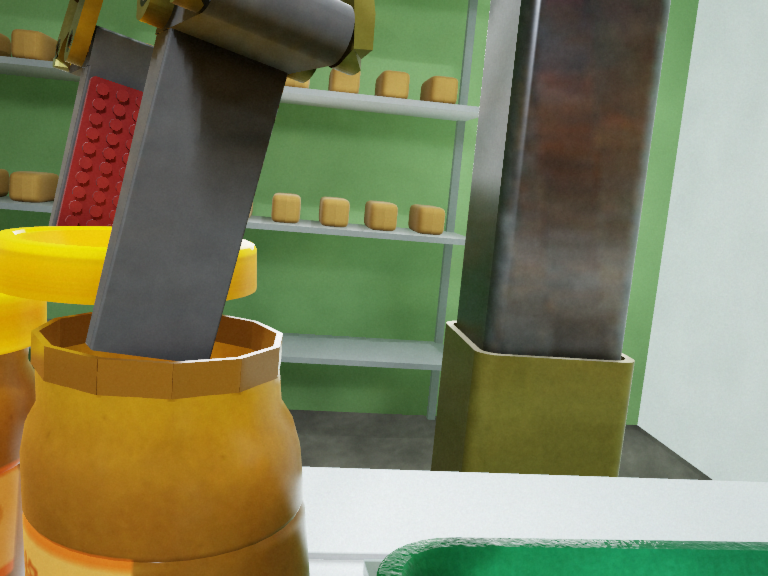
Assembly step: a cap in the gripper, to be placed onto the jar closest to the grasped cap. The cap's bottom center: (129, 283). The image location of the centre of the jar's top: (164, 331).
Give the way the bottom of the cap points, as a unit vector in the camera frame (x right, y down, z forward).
[-0.07, 0.99, 0.14]
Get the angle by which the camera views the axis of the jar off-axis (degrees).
77°
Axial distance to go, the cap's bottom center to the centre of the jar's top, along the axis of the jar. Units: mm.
8 mm
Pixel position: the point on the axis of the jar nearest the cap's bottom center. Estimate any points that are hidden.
(166, 296)
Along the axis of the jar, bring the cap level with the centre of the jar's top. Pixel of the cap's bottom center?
(128, 315)
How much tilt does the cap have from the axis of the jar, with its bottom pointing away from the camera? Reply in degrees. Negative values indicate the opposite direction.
0
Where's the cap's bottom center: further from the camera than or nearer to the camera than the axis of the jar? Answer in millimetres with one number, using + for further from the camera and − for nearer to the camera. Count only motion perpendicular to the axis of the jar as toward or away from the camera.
16
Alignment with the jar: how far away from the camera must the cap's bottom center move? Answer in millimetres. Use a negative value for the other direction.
-16
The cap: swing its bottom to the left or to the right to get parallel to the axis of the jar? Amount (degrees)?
left, 1°
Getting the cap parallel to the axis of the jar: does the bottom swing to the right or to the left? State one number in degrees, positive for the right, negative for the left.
-1
